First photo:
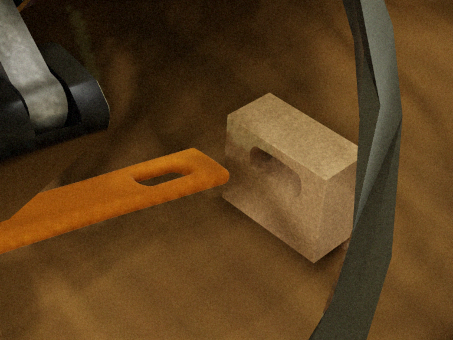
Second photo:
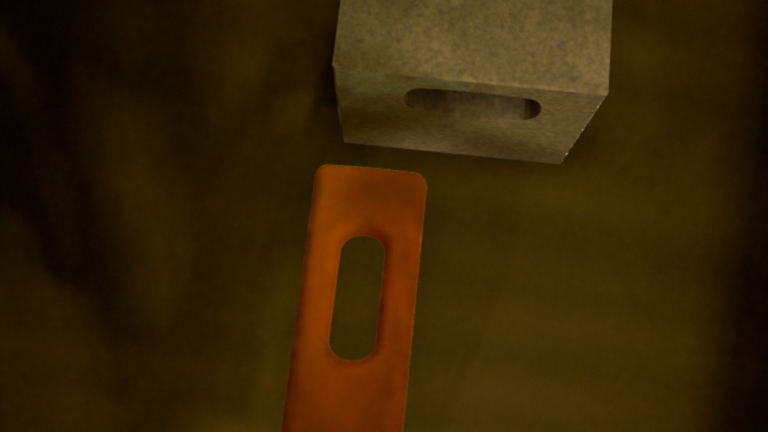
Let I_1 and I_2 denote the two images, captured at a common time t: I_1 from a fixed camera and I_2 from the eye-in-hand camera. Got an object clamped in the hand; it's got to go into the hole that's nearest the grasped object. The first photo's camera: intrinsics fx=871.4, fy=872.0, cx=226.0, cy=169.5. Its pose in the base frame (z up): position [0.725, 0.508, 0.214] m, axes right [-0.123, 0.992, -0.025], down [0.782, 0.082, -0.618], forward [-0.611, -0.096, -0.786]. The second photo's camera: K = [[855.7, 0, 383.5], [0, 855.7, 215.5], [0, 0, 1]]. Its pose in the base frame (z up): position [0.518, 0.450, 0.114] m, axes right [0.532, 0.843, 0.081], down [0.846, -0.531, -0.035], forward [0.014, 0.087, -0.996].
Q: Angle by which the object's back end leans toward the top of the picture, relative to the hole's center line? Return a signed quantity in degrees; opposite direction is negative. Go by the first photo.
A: 9
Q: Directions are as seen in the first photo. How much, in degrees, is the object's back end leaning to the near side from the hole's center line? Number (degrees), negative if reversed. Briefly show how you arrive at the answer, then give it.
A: If it were straight, the object would be seen about 57° from end-on
It's seen about 45° from end-on
Its back end leans 57 - 45 = 12° to the near side, so its leading end points to the far side
Final answer: 12
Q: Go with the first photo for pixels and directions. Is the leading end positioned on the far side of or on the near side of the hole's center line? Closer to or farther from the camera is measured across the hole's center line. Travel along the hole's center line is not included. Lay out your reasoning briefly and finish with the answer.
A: The first photo: leading end at [211, 164], hole at [275, 170]
The second photo: leading end at [371, 171], hole at [472, 104]
Let g be the gap along the axis, d the offset away from the first photo's camera, and s the offset downward in the first photo
s ≈ -15.2 mm
In the first photo it looks 20.1 mm out along the axis: 0.8 g + 0.6 d + 0.02 s = 20.1
In the second photo it looks -19.0 mm across the axis (right is positive): -0.69 d + 0.73 s = -19.0
Solving: g = 16.9 mm, d = 11.5 mm
Final answer: Far side
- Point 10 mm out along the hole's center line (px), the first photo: [257, 181]
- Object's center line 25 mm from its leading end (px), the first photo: [167, 176]
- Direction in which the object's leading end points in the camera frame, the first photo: [0.67, -0.20, 0.72]
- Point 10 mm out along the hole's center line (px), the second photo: [468, 149]
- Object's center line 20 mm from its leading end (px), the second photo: [361, 258]
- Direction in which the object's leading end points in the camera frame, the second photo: [0.09, -0.86, 0.50]
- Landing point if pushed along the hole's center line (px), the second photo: [380, 93]
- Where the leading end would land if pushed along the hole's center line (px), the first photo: [241, 147]
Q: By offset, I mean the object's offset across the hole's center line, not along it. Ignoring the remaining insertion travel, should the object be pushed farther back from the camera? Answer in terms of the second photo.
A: Yes.
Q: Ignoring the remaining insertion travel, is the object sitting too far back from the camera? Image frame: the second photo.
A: No.
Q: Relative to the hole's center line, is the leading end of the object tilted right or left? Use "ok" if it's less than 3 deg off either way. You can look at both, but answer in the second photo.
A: ok
